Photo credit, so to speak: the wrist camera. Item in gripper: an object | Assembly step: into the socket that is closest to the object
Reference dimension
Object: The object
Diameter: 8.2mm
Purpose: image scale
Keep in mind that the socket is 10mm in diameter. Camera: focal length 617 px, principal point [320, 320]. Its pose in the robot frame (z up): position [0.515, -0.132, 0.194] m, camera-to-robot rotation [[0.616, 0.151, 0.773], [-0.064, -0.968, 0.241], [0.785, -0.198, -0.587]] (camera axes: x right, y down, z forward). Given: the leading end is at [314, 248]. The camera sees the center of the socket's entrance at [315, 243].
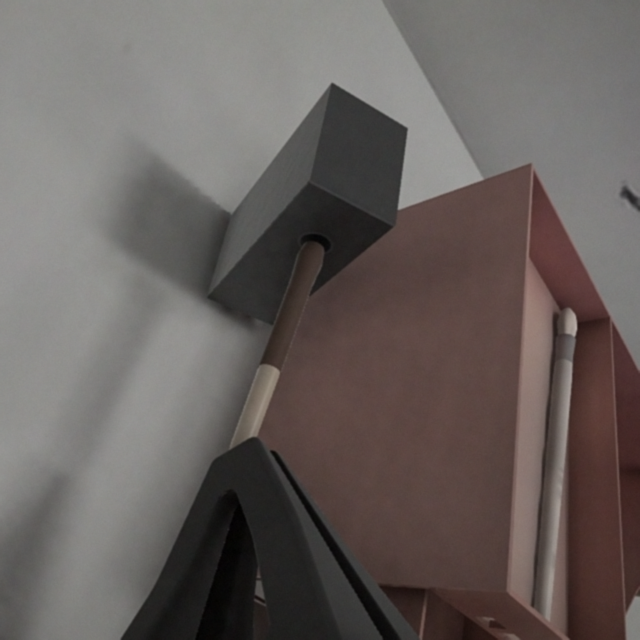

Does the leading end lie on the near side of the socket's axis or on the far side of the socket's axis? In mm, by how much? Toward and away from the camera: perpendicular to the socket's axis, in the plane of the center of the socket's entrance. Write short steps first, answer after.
Leading end at [314, 248], socket at [315, 243]
Gap along the axis ≈ 4.3 mm
Pushed straight in, it lands at [316, 237]
Its miss has a component of 6.0 px to the near side
Scale that way ≈ 1.89 px/mm
Offset = 6.0 / 1.89 = 3.2 mm
Answer: Near side, 3.2 mm
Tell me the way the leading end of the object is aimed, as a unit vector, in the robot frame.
[0.45, 0.89, 0.06]
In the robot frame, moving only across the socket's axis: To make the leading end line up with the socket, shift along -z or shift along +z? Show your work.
Move right ≈ 0.2 mm, along [0.66, -0.25, 0.71]
Move to the far side ≈ 3.2 mm, along [0.66, -0.25, -0.70]
z: 0.2 × 0.71 + 3.2 × -0.7 = -2.1 mm
Answer: -z
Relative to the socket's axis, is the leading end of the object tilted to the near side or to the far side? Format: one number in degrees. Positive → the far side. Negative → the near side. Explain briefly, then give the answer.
If it were straight, the object would be seen about 54° from end-on
It's seen about 52° from end-on
Its back end leans 54 - 52 = 2° to the near side, so its leading end points to the far side
Answer: 2
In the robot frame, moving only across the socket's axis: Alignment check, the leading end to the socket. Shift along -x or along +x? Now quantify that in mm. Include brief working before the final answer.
Move right ≈ 0.2 mm, along [0.66, -0.25, 0.71]
Move to the far side ≈ 3.2 mm, along [0.66, -0.25, -0.70]
x: 0.2 × 0.66 + 3.2 × 0.66 = 2.2 mm
Answer: +x, 2.2 mm
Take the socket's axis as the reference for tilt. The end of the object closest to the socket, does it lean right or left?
It leans right.
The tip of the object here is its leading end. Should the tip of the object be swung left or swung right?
It should be swung left.
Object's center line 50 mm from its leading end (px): [264, 384]
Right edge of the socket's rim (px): [330, 246]
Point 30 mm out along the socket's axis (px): [299, 322]
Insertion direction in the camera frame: [0.16, -0.85, 0.50]
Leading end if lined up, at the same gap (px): [313, 254]
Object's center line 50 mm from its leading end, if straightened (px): [284, 392]
